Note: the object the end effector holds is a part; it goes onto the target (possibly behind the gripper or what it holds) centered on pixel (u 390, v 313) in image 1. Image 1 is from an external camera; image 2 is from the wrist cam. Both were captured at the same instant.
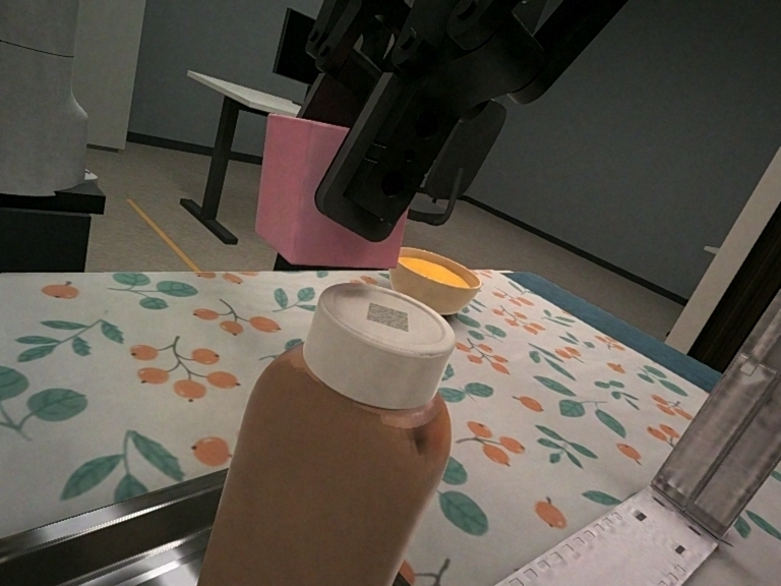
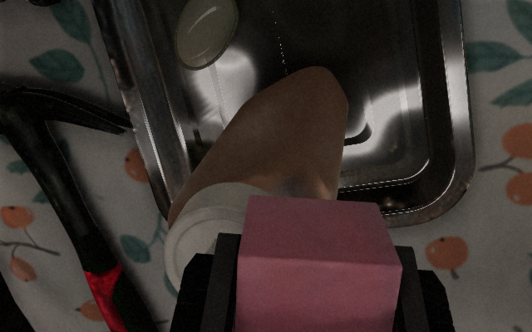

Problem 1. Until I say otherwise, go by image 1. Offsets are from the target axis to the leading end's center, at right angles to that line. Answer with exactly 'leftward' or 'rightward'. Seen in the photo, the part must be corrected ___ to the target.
rightward
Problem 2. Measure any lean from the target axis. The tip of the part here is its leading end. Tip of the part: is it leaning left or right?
Right.
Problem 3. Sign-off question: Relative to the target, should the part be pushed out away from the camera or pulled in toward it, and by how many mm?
In toward the camera, 15.3 mm
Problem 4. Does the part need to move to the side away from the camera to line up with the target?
No
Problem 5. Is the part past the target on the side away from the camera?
Yes
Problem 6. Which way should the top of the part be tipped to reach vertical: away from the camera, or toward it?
toward
